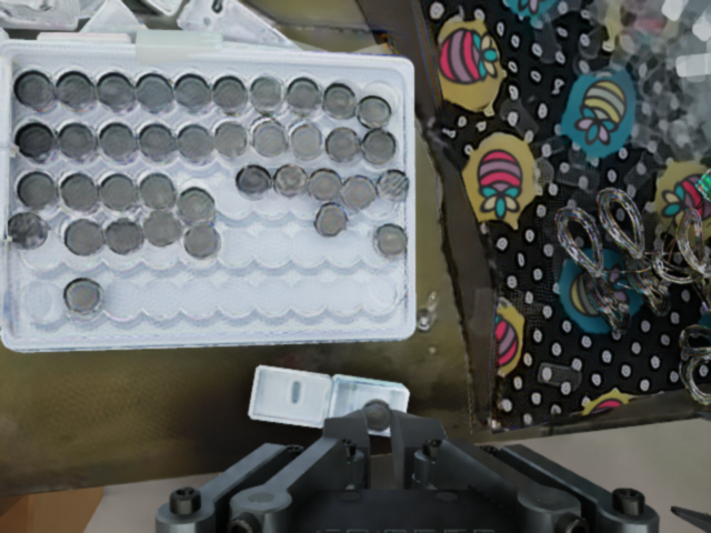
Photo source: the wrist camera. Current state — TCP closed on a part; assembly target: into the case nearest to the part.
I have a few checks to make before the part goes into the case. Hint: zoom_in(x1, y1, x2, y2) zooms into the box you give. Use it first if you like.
zoom_in(290, 350, 450, 510)
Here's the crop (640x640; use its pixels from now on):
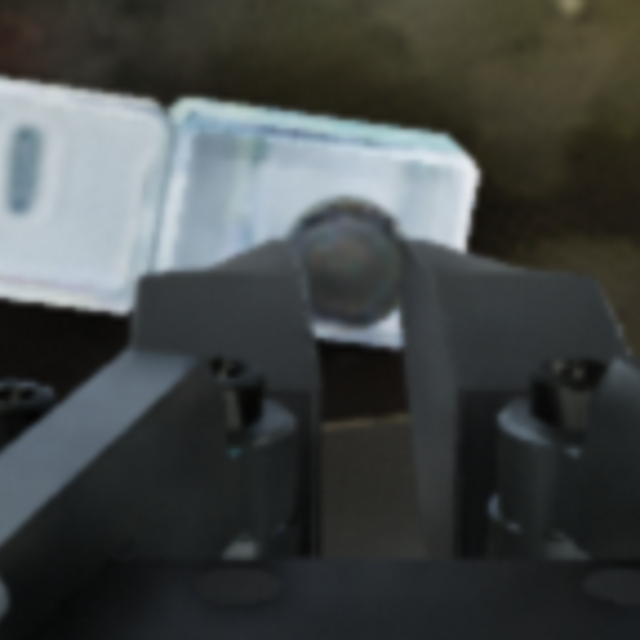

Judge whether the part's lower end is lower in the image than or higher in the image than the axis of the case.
lower

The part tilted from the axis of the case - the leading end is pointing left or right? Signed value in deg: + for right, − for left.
8

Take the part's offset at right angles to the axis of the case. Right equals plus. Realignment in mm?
-2.1 mm

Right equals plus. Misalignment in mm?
2.1 mm
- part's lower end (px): [345, 257]
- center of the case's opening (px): [315, 234]
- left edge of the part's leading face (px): [279, 256]
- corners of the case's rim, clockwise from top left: [193, 128], [465, 167], [435, 338], [163, 302]
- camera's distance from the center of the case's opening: 23.6 cm
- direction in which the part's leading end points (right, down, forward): [-0.02, -0.09, 1.00]
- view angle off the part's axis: 18 degrees
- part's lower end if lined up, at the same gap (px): [321, 242]
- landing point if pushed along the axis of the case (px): [338, 249]
